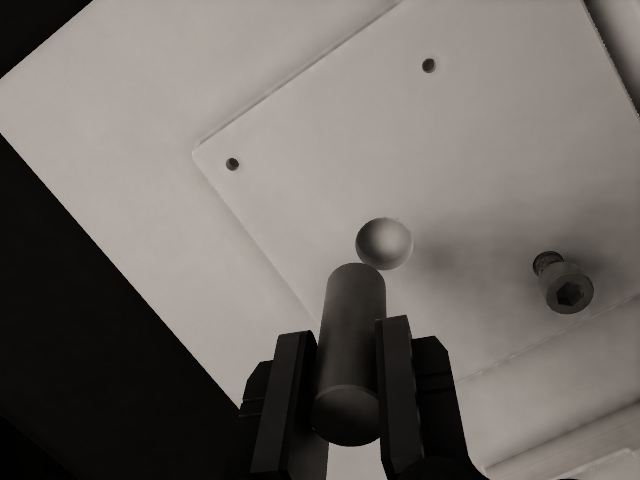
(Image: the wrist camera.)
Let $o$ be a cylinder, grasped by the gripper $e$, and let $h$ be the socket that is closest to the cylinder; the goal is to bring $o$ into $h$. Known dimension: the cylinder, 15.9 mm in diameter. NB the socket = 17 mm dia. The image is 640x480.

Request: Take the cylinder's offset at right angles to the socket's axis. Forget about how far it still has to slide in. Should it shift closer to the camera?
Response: Yes
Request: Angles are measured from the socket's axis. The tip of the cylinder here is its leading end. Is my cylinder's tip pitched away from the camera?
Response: No.
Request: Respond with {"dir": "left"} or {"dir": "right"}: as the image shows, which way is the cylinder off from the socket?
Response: {"dir": "left"}
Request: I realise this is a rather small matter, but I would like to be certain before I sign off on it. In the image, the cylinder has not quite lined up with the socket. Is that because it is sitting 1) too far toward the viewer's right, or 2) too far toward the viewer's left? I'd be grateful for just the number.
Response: 2
